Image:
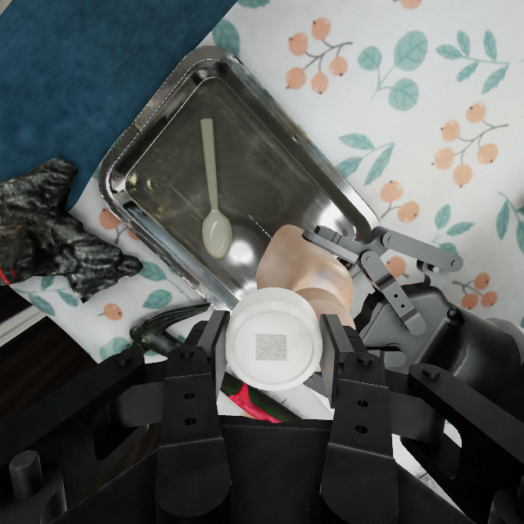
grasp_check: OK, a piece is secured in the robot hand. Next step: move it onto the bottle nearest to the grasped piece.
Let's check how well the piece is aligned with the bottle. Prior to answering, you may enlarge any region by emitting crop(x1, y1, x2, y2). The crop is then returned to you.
crop(110, 160, 400, 450)
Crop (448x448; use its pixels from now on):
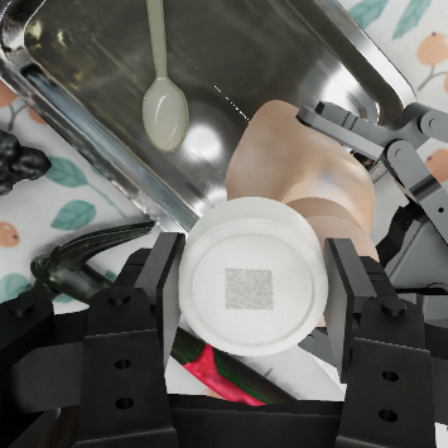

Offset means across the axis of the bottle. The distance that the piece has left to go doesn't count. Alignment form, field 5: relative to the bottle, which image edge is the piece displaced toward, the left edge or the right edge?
Left edge

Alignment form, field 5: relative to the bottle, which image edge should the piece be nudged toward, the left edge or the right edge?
Right edge

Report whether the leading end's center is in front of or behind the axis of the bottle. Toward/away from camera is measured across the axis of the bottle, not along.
In front

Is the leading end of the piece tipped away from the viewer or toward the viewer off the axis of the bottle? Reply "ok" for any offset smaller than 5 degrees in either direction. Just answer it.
ok

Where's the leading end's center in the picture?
(252, 262)

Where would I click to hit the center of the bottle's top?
(320, 272)

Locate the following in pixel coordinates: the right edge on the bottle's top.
(378, 256)

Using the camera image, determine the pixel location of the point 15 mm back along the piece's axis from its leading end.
(251, 286)

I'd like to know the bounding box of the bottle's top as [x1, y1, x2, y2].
[260, 215, 379, 326]

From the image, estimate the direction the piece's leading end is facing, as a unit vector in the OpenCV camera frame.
[0.03, -0.25, 0.97]

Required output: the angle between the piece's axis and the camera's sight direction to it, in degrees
26 degrees

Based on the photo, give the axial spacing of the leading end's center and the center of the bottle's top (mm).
2.9 mm

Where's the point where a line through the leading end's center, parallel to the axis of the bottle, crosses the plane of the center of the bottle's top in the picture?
(251, 258)
